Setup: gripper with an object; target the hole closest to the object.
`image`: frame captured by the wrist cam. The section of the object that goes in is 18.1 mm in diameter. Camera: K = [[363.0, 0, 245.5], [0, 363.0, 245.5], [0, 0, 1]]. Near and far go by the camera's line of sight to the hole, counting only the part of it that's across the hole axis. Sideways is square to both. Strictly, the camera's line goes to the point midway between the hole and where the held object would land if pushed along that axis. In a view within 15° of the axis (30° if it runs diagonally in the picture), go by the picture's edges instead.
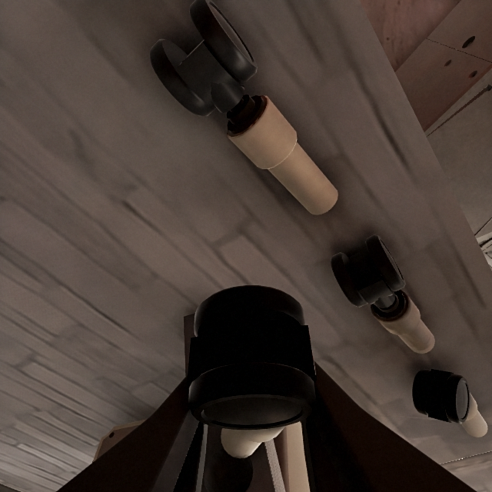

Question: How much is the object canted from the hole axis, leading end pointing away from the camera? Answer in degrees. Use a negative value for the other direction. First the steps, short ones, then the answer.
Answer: Leading end at x=239, y=436
50 mm back along its center line: x=264, y=396
If it were straight, that would be at x=204, y=362
The difference has a component of 50.8 px towards the camera
At about 2.57 px/mm, that's 50.8 / 2.57 = 19.8 mm
Its back end leans asin(19.8 / 50) = 23° that way, so its leading end points away from the camera
Answer: 23

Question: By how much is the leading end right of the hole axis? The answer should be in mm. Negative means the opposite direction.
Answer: 10.3

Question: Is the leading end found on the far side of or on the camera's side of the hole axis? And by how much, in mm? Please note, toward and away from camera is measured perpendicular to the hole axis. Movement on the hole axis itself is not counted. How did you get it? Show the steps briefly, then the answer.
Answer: Leading end at x=239, y=436, hole at x=228, y=472
Gap along the axis ≈ 4.0 mm
Pushed straight in, it lands at x=242, y=441
Its miss has a component of 17.8 px away from the camera
Scale that way ≈ 2.4 px/mm
Offset = 17.8 / 2.4 = 7.4 mm
Answer: 7.4 mm to the far side

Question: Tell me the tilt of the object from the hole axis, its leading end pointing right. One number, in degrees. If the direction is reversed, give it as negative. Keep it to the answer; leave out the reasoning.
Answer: -12
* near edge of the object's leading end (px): x=248, y=456
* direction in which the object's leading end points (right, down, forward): [-0.17, 0.64, 0.75]
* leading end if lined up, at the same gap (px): x=225, y=468
